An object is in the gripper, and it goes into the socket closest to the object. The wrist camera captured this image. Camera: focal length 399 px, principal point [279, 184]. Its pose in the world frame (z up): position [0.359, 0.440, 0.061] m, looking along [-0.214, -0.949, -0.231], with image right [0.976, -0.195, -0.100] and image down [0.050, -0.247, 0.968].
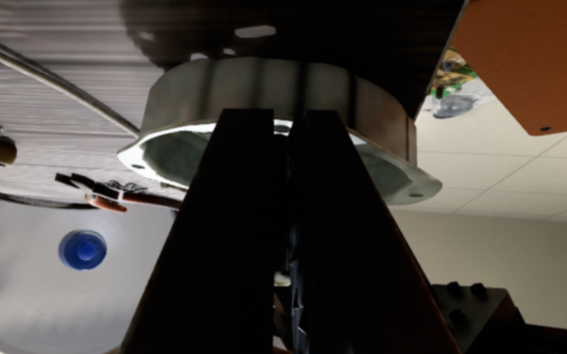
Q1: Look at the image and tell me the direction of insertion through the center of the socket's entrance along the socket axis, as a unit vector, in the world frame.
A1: [0.00, 0.00, -1.00]
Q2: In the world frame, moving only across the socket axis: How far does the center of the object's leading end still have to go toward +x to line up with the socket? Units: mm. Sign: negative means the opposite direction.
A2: -0.4
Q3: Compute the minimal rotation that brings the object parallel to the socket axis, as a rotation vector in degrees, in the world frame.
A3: [-1, -5, 0]
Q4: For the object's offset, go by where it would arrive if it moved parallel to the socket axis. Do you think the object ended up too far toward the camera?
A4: Yes
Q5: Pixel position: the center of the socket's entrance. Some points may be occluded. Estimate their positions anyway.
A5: [281, 128]
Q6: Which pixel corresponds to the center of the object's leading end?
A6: [278, 135]
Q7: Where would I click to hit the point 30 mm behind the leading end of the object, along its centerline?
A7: [277, 284]
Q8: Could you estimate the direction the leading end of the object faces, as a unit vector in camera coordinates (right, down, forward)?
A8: [0.01, -0.97, 0.23]
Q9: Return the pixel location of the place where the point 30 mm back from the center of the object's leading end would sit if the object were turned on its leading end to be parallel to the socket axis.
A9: [262, 283]
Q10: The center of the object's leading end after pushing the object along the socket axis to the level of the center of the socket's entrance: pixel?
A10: [279, 122]
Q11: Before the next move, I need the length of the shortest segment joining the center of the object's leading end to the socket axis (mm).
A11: 3.3 mm
